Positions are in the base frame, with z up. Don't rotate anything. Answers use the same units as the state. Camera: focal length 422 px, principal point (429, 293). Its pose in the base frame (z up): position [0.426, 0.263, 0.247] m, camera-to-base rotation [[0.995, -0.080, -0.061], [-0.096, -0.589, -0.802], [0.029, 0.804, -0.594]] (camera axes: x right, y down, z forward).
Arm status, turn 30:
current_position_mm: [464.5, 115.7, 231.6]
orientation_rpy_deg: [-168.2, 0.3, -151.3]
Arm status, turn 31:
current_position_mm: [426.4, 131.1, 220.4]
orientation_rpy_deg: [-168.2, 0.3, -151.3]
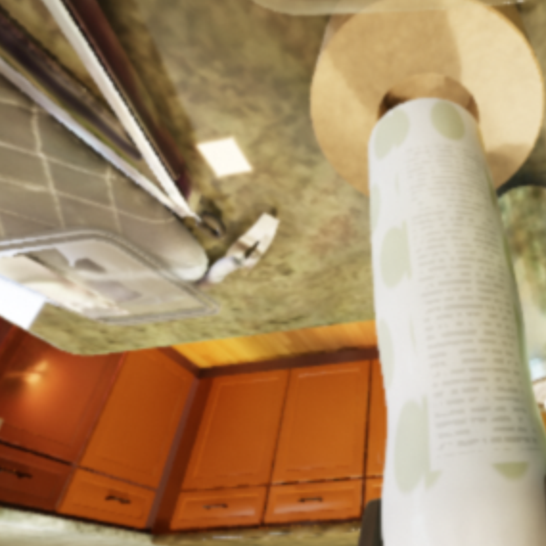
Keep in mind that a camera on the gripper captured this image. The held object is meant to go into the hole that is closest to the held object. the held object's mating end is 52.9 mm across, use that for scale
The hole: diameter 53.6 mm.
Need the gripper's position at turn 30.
[464.5, 115.7, 231.6]
